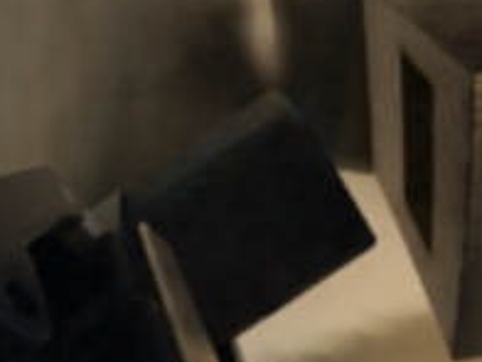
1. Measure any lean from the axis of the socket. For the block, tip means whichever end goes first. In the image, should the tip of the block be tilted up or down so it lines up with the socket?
down
